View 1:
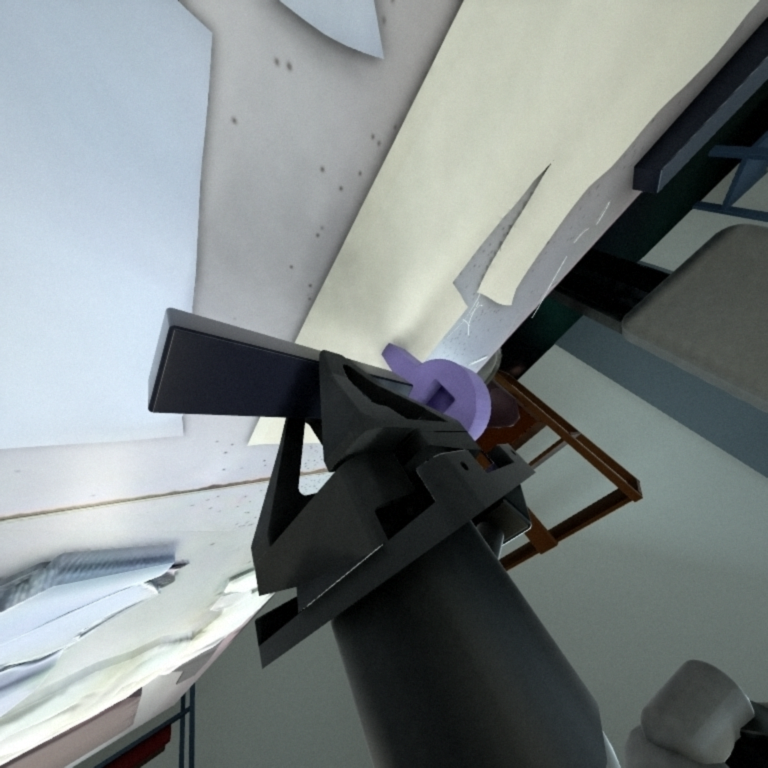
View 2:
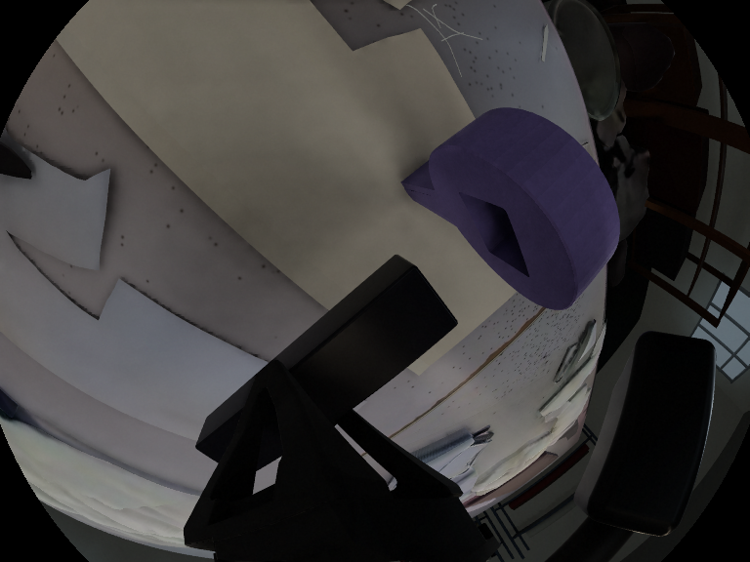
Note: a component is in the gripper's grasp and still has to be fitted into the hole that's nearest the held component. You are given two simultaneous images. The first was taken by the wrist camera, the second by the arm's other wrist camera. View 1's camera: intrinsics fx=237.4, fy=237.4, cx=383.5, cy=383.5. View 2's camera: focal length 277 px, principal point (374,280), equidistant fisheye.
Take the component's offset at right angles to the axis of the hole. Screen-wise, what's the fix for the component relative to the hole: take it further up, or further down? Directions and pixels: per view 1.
Take it further down on the screen.
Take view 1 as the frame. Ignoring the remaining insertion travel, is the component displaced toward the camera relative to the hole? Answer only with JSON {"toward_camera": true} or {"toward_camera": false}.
{"toward_camera": false}
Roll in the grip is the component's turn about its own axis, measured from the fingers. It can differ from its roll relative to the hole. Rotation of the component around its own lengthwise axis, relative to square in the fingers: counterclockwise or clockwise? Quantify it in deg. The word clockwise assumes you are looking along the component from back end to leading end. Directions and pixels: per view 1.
15.4° counterclockwise
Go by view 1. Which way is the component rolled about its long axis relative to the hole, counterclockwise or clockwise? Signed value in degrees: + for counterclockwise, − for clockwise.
13.5
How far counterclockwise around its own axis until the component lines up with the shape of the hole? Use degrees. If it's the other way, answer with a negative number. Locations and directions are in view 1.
-13.5
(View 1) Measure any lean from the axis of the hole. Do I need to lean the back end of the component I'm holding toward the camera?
No.
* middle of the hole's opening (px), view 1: (432,403)
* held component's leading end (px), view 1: (394,396)
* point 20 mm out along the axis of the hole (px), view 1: (418,401)
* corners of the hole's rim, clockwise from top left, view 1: (435,378), (455,399), (429,429), (411,406)
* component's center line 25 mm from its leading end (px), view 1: (373,392)
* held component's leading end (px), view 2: (427,286)
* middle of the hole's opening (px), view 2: (495,234)
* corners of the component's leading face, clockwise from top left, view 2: (396,252), (415,264), (460,324), (436,303)
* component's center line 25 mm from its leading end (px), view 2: (384,323)
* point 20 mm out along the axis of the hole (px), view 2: (459,266)
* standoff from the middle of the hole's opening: 33.6 mm
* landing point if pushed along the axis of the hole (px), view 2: (482,238)
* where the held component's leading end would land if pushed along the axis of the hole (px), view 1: (417,400)
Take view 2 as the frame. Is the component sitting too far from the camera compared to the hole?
Yes
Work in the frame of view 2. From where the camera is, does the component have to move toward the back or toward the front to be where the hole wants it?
front
